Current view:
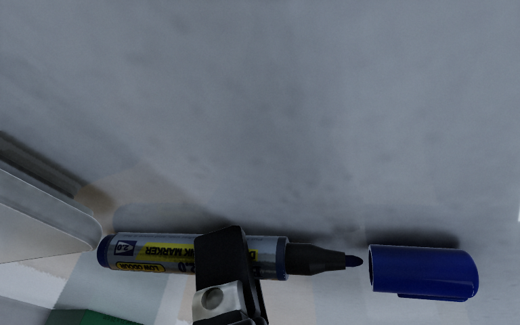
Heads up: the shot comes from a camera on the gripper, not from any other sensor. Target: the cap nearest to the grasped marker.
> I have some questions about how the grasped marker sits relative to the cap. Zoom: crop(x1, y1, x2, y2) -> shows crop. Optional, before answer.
crop(300, 210, 400, 310)
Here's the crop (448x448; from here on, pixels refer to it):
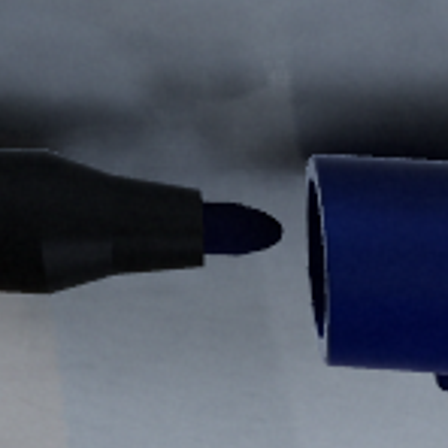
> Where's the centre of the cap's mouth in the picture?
(316, 257)
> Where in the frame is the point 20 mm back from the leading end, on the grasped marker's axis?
(58, 221)
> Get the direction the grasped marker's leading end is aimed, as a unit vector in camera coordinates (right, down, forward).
[0.97, -0.04, -0.25]
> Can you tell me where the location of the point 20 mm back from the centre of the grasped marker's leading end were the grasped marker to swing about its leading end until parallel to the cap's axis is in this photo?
(58, 218)
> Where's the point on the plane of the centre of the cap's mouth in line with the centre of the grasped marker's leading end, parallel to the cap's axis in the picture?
(315, 233)
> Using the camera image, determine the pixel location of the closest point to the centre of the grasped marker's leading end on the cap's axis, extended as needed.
(284, 255)
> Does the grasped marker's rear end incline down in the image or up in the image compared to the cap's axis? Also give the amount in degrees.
down, 0.7 degrees
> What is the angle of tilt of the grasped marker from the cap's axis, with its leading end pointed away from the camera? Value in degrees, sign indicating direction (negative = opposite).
-0.5
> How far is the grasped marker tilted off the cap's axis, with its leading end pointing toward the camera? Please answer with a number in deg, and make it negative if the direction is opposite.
0.5
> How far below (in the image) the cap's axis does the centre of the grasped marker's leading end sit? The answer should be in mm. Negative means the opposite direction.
-2.1
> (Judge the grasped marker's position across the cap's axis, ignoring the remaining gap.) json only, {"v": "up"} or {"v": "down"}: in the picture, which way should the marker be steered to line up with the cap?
{"v": "down"}
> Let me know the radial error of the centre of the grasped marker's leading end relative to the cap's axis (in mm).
2.1 mm
